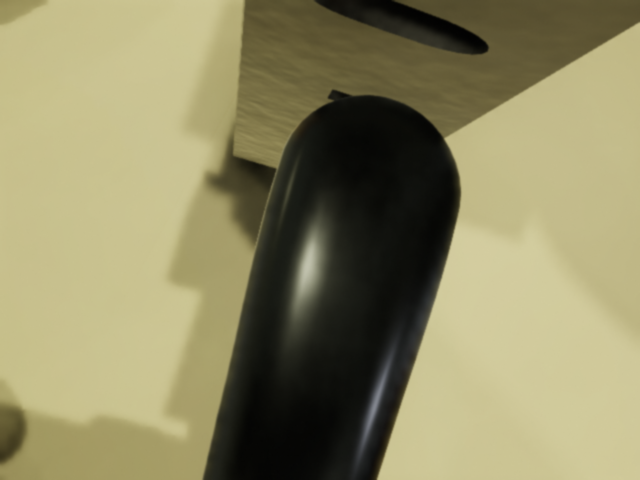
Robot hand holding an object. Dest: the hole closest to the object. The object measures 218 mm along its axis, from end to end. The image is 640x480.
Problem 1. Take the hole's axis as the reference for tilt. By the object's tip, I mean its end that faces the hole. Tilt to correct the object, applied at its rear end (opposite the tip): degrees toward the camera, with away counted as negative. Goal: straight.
-5°
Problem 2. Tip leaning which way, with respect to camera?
Away from the camera.
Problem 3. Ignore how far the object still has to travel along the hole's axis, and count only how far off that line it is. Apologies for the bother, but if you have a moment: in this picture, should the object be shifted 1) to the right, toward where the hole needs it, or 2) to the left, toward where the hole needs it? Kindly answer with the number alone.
2
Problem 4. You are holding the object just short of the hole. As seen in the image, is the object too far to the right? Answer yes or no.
Yes
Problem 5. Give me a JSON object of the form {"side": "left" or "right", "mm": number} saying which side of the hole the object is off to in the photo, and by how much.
{"side": "right", "mm": 1.9}
